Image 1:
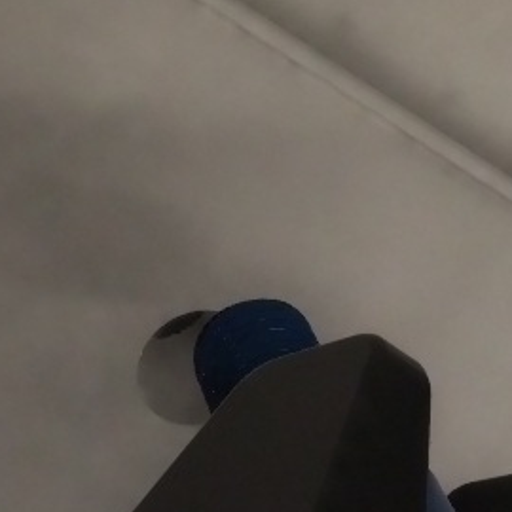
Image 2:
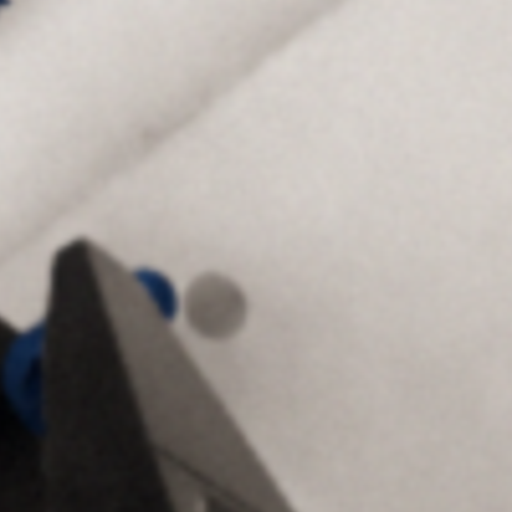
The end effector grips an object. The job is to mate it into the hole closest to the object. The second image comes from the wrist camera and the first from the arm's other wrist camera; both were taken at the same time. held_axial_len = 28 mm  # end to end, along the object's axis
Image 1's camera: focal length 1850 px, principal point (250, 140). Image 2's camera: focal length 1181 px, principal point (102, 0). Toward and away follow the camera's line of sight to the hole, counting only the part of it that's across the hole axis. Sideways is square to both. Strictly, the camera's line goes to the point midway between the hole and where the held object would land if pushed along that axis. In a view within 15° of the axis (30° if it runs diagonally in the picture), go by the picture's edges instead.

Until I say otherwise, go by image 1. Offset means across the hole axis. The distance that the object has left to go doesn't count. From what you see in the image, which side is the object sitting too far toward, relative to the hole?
The right
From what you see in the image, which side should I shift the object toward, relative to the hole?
The left
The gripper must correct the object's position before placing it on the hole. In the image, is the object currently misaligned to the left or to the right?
To the right
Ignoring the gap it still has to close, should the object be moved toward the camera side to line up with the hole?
No
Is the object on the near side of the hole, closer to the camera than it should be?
Yes
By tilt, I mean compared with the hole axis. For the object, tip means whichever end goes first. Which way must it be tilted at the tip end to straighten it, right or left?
left
